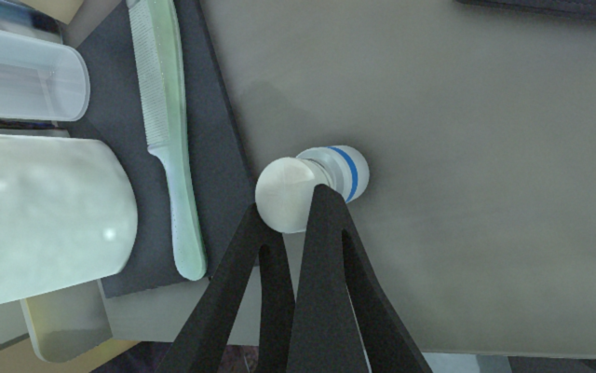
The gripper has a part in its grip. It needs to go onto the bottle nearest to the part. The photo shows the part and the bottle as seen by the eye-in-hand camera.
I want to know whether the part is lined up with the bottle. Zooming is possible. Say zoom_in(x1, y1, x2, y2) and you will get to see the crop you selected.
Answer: zoom_in(220, 120, 360, 260)
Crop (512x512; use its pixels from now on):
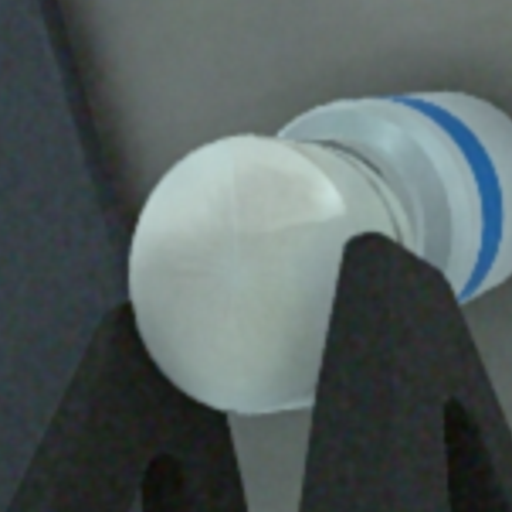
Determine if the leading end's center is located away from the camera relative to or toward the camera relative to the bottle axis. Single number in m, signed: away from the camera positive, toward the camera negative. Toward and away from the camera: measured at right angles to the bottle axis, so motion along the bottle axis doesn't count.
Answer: -0.001
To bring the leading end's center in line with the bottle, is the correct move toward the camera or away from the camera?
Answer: away
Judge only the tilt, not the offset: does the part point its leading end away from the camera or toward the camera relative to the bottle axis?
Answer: away
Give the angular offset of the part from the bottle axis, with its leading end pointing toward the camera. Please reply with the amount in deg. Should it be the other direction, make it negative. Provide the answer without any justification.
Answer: -3
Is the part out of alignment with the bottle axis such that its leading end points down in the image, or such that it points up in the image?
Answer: down
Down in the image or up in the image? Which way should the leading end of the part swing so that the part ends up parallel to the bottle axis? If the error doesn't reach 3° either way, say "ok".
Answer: up
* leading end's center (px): (297, 274)
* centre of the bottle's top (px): (317, 233)
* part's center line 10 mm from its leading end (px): (247, 274)
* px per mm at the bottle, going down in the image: 8.9
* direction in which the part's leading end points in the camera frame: [0.50, 0.03, 0.87]
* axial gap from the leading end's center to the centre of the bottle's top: 0.009 m
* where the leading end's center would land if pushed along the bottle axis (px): (335, 262)
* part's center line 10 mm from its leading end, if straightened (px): (247, 291)
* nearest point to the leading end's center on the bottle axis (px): (278, 244)
